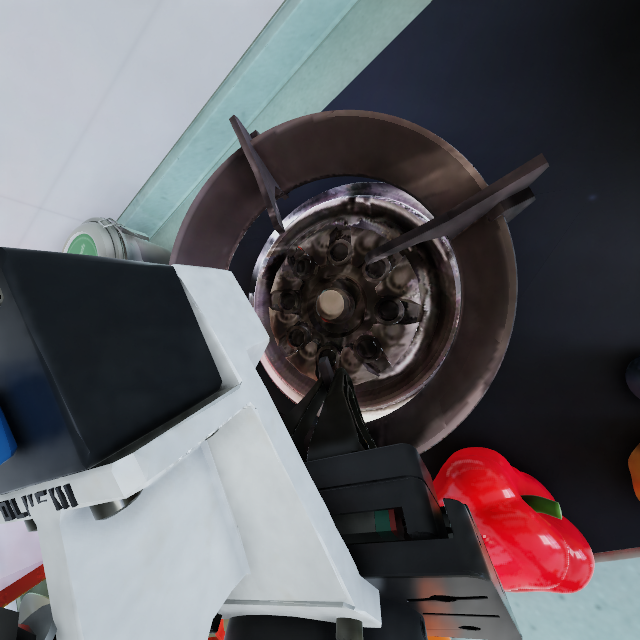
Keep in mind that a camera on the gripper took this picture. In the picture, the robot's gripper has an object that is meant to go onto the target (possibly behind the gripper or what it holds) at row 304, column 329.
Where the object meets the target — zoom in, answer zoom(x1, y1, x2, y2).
zoom(150, 140, 530, 520)
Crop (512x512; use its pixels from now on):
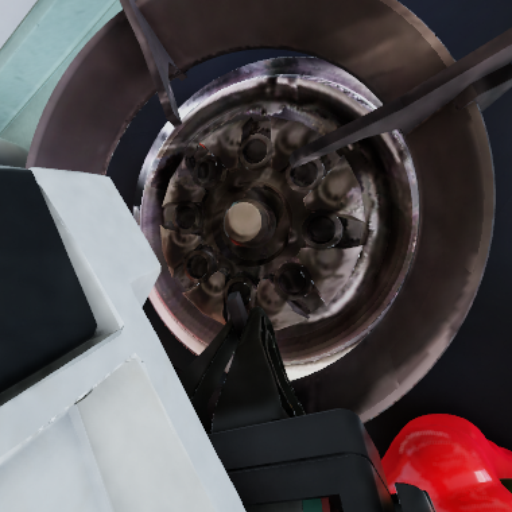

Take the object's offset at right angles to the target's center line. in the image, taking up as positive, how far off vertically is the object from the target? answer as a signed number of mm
+2.5 mm

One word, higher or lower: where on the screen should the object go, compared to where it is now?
lower

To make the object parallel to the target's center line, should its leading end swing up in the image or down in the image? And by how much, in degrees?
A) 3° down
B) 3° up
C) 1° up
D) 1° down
B

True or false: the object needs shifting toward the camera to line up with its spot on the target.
True

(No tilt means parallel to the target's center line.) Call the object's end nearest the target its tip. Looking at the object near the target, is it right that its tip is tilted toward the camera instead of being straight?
No
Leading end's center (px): x=233, y=216
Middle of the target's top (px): x=242, y=222
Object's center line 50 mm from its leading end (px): x=197, y=201
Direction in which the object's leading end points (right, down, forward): [0.36, 0.06, 0.93]
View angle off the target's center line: 22°
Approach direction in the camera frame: [0.40, 0.02, 0.92]
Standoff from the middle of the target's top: 9.7 mm
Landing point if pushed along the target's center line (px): x=239, y=217
